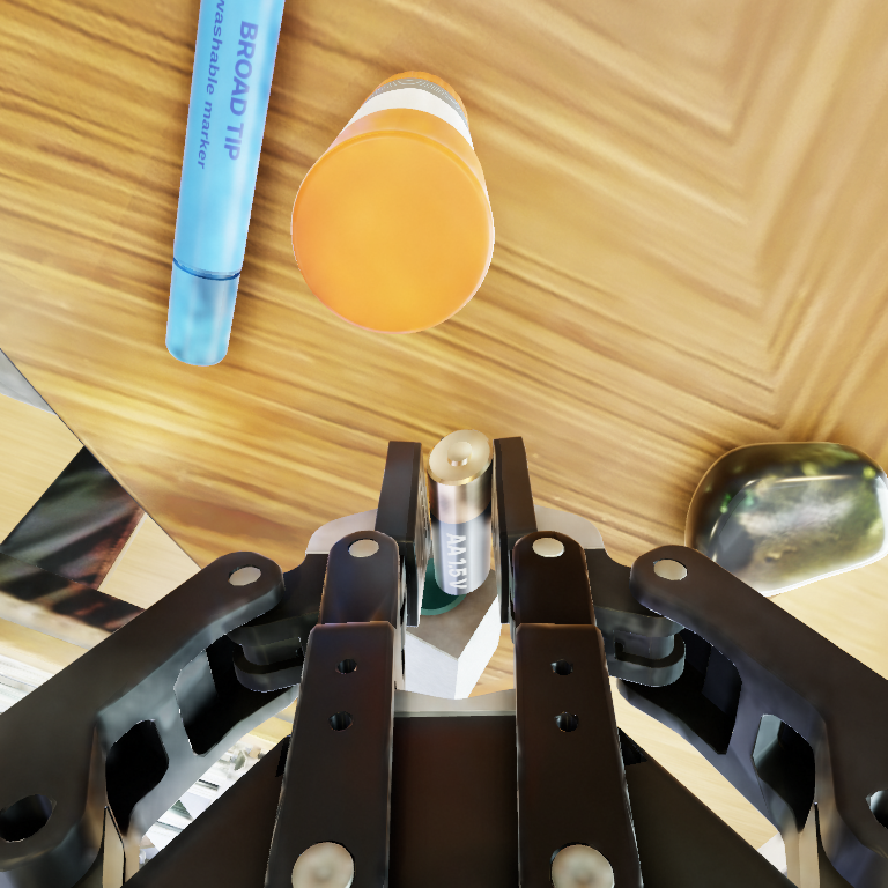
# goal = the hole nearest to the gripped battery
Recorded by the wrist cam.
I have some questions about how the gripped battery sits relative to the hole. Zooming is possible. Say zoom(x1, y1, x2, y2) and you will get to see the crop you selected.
zoom(290, 410, 620, 740)
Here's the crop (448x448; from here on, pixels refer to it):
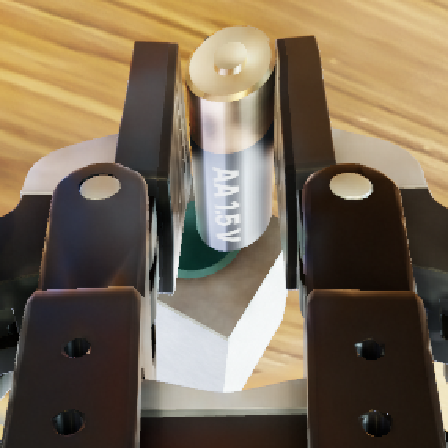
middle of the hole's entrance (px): [198, 238]
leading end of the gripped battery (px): [234, 220]
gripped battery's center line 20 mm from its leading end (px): [232, 162]
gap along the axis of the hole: 10.0 mm
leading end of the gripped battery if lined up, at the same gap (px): [200, 209]
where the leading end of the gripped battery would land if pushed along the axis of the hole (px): [231, 249]
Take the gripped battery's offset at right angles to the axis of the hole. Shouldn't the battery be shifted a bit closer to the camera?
No
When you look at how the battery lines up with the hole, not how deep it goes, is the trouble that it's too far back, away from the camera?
No
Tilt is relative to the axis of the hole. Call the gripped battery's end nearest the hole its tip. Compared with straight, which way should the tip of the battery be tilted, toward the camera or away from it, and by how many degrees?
Toward the camera, 4°
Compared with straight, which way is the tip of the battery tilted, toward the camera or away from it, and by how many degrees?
Away from the camera, 4°
